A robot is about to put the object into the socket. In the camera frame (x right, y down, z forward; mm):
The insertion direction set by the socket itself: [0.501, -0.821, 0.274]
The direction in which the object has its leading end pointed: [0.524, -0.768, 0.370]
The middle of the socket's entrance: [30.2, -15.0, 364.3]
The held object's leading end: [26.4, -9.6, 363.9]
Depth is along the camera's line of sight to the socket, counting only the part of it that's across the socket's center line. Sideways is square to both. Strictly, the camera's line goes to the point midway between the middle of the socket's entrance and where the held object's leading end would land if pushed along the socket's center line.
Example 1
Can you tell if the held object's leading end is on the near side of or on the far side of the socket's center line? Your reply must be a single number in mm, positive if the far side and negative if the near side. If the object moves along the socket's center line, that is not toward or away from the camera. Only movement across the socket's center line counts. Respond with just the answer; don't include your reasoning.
1

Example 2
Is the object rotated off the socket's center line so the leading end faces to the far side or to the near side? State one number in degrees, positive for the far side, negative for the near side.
6

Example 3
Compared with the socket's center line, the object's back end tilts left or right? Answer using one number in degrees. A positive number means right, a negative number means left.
-2
